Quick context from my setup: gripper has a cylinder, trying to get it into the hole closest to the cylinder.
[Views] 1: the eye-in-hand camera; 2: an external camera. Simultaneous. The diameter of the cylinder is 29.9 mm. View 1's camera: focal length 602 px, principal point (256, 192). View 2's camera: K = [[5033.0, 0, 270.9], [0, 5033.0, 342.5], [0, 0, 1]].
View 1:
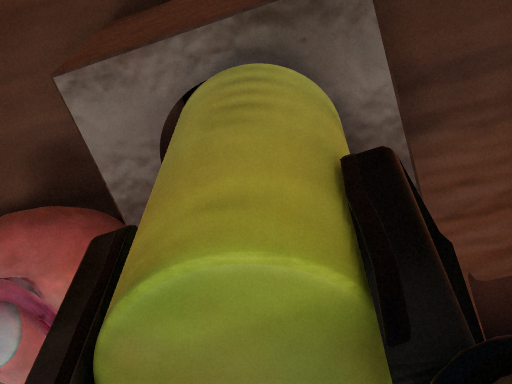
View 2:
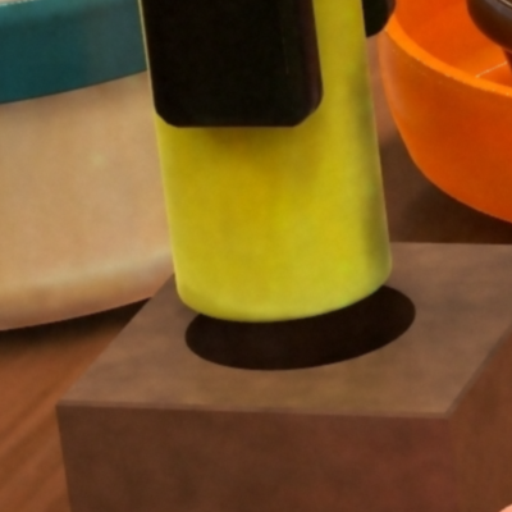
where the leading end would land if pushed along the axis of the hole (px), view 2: (288, 311)
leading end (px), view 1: (259, 144)
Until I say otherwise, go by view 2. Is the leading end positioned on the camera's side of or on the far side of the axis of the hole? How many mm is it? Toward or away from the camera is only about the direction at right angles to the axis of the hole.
5 mm to the far side
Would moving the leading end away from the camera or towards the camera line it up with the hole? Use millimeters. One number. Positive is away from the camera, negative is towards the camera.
-5
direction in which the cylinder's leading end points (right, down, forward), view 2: [0.12, 0.92, 0.39]
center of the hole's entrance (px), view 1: (244, 155)
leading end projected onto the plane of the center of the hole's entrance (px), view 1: (259, 134)
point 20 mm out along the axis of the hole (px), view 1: (239, 206)
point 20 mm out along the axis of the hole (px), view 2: (283, 188)
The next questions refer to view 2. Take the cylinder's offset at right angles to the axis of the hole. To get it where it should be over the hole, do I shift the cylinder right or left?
right
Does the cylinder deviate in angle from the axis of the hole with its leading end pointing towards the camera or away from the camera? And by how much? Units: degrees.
0.2° away
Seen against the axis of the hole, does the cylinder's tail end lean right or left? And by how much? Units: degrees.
0.0°
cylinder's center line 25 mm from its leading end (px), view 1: (256, 213)
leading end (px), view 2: (285, 281)
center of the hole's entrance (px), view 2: (300, 323)
